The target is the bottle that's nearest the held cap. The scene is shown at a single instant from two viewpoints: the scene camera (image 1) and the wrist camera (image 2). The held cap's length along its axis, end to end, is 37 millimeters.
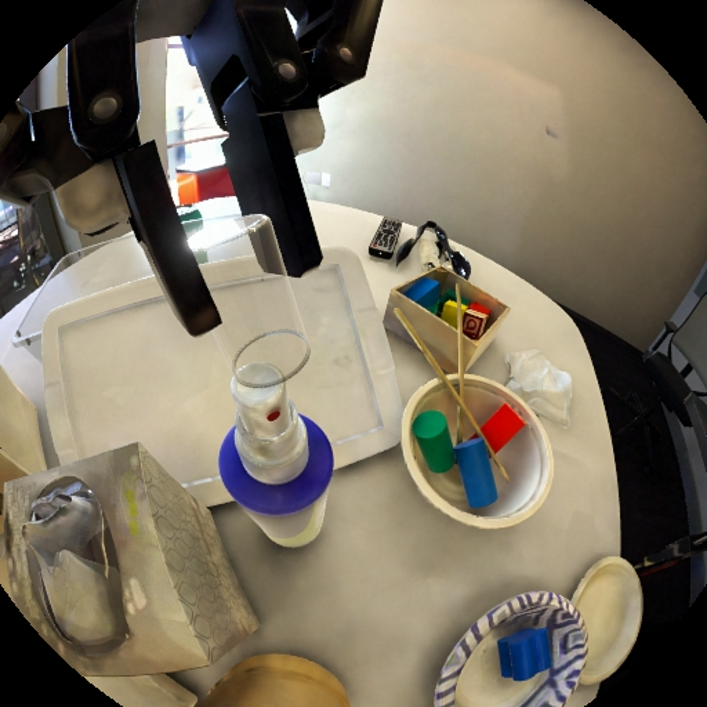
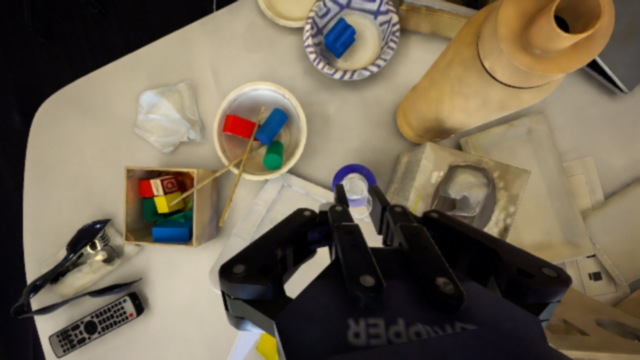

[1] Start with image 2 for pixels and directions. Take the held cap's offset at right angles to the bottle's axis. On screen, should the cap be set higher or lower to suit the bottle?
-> higher

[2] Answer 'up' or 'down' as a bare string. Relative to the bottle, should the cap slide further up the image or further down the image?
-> up

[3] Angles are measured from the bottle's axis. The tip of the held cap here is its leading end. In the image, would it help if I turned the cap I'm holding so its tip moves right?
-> Yes

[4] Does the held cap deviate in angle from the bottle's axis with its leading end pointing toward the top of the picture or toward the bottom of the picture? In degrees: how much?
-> 14 degrees up

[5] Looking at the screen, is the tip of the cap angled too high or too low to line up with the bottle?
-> Too high
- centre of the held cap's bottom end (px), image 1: (270, 357)
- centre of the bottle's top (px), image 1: (257, 381)
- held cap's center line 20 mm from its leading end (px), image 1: (245, 295)
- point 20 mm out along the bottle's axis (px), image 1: (248, 327)
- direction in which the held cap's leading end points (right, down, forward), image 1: [0.13, 0.74, 0.66]
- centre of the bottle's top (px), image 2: (357, 188)
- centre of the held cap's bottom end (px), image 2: (350, 190)
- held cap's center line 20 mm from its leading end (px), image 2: (354, 197)
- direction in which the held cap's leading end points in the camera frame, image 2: [-0.02, -0.25, 0.97]
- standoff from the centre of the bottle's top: 5 mm
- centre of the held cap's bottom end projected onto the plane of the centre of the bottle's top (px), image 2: (350, 189)
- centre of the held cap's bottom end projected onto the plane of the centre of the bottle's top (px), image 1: (271, 368)
